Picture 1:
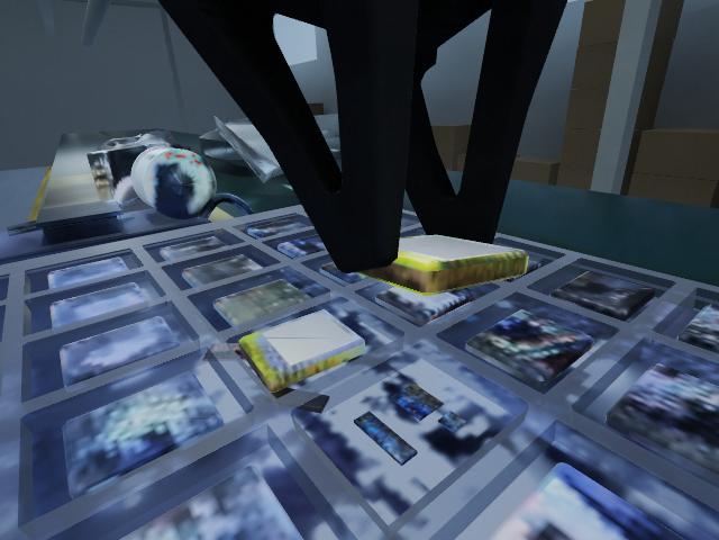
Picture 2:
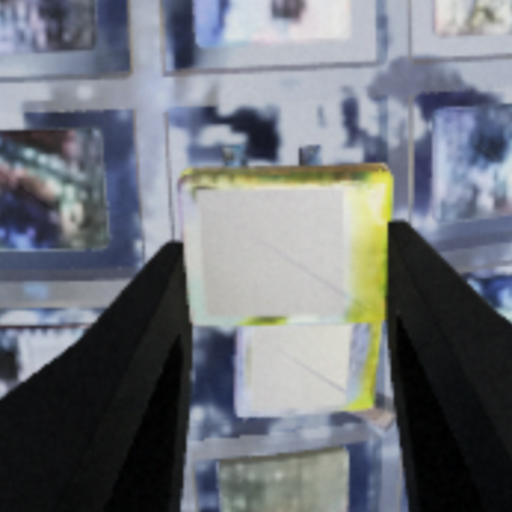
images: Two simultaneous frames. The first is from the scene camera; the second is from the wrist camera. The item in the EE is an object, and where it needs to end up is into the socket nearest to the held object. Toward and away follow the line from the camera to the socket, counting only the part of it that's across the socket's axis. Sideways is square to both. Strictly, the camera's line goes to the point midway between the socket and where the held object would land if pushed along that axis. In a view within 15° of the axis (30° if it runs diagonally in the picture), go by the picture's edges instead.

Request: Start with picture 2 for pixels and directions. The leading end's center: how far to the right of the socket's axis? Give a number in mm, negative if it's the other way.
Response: -3.9
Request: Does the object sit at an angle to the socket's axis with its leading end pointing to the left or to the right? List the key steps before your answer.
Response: Leading end at x=286, y=241
10 mm back along its center line: x=286, y=269
If it were straight, that would be at x=297, y=263
The difference has a component of 13.0 px to the left
At about 6.85 px/mm, that's 13.0 / 6.85 = 1.9 mm
Its tail end leans asin(1.9 / 10) = 11° that way, so its leading end points to the right
Answer: right
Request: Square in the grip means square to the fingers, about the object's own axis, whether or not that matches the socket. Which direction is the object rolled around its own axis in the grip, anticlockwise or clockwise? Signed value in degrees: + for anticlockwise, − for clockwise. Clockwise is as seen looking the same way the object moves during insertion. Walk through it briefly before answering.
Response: Across its leading end, its midline runs from x=184, y=242 to x=387, y=237
Square in the fingers, that would run from x=185, y=243 to x=387, y=236
So it's rolled about 1° clockwise
Answer: -1
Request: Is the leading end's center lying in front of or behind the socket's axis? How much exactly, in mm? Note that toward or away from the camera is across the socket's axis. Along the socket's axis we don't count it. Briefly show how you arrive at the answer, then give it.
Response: Picture 2: leading end at x=286, y=241, socket at x=280, y=188
Picture 1: leading end at x=431, y=271, socket at x=409, y=408
Let g be the gap along the axis, d the offset away from picture 2's camera, and s the offset to the right in picture 2
s ≈ -3.9 mm
In picture 2 it looks 7.7 mm out along the axis: 0.31 g + 0.95 d + 0.04 s = 7.7
In picture 1 it looks 27.8 mm out along the axis: 0.74 g + 0.21 d - 0.64 s = 27.8
Solving: g = 35.1 mm, d = -3.2 mm
Answer: in front, 3.2 mm
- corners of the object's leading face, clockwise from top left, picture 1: x=333, y=266, x=434, y=254, x=529, y=275, x=425, y=298
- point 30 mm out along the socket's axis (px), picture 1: x=410, y=297
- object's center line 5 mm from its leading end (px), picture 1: x=433, y=248
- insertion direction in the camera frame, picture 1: [0.04, 0.92, 0.39]
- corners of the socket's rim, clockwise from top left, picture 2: x=162, y=107, x=388, y=94, x=388, y=258, x=173, y=277
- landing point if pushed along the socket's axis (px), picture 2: x=257, y=184
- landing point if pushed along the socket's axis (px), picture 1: x=426, y=401
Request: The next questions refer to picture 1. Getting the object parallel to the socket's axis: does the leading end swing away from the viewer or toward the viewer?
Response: away
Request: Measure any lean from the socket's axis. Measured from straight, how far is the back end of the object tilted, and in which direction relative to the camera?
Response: 10°, away from the camera
